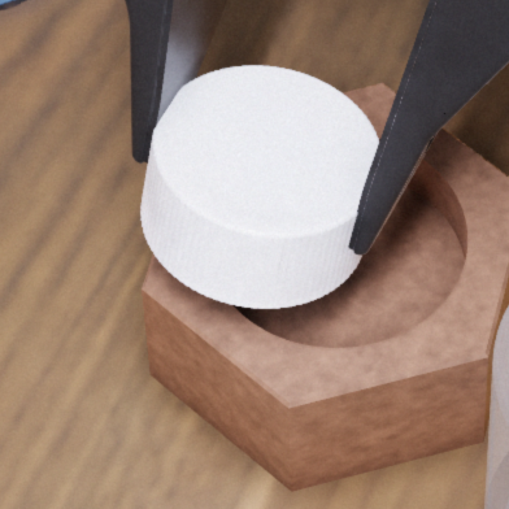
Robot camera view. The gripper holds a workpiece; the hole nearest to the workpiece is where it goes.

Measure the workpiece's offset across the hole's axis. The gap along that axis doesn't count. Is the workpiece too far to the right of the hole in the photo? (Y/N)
N
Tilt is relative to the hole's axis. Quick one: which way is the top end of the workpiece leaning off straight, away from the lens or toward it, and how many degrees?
Away from the lens, 6°
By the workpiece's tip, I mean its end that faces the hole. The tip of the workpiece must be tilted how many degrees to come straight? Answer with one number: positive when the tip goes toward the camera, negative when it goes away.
-6°
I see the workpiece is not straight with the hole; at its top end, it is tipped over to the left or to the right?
It is tipped to the right.
